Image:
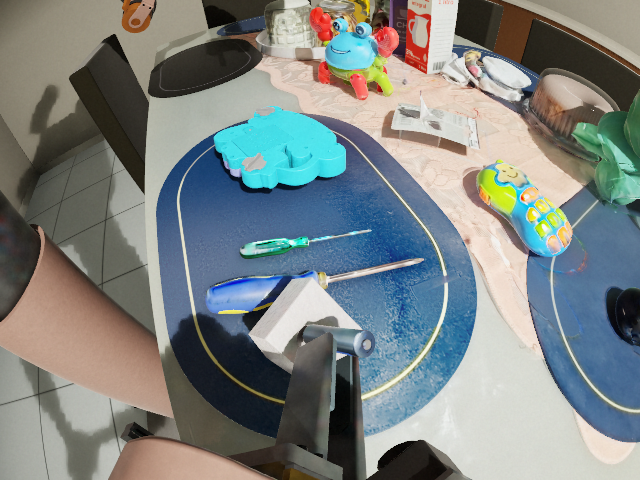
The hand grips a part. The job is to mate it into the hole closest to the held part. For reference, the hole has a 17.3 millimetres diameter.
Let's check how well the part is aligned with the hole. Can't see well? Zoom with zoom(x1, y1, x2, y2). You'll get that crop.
zoom(270, 290, 370, 390)
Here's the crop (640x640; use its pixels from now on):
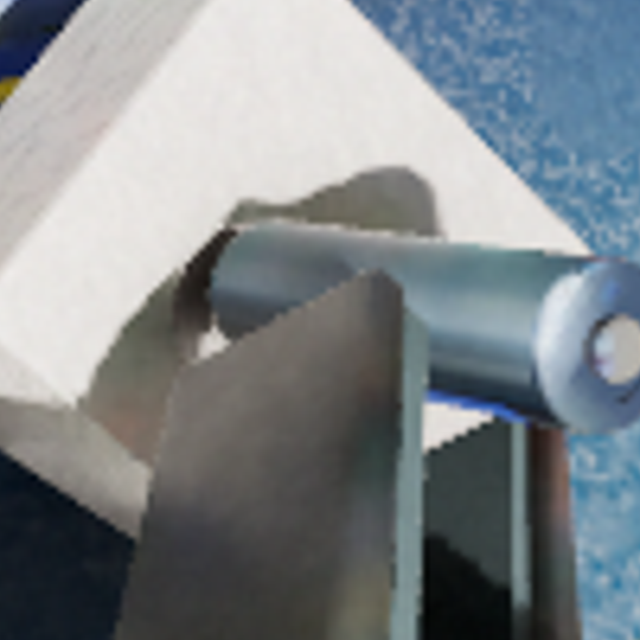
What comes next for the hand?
Shift the part 2.2 mm down in the image. Then guide it straight in.
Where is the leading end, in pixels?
[269, 291]
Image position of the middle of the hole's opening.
[250, 310]
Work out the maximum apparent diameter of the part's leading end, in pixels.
144
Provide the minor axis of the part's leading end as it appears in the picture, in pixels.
122
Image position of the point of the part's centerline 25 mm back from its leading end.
[425, 318]
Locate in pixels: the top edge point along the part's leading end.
[283, 220]
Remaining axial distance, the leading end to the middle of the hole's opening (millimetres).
2.8 mm
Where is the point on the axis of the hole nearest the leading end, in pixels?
[265, 313]
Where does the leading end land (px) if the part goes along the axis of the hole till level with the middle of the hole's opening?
[254, 288]
